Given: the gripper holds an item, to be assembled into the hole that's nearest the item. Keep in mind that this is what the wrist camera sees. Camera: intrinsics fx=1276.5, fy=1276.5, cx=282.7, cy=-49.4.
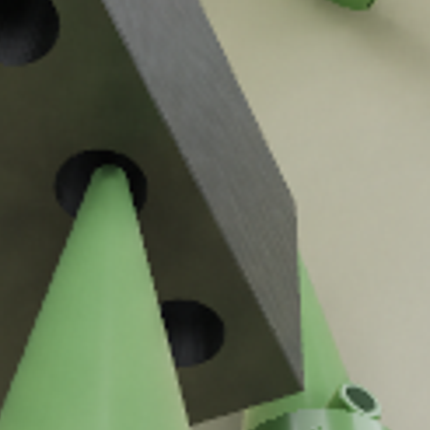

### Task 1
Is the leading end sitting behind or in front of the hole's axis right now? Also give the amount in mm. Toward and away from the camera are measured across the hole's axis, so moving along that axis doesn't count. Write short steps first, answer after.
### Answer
Leading end at [109, 177], hole at [101, 188]
Gap along the axis ≈ 2.3 mm
Pushed straight in, it lands at [111, 165]
Its miss has a component of 23.9 px toward the viewer
Scale that way ≈ 7.44 px/mm
Offset = 23.9 / 7.44 = 3.2 mm
So: in front, 3.2 mm

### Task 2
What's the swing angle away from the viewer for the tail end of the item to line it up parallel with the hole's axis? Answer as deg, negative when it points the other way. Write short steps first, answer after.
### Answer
If it were straight, the item would be seen about 36° from end-on
It's seen about 22° from end-on
Its tail end leans 36 - 22 = 14° toward the viewer, so its leading end points away from the viewer
So: 14

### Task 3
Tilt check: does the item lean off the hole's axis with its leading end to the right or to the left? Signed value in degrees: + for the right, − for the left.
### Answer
-2
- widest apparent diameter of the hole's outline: 94 px
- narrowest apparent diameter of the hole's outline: 76 px
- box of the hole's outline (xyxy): [54, 149, 147, 226]
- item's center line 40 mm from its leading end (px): [95, 376]
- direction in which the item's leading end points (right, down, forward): [-0.10, -0.22, 0.97]
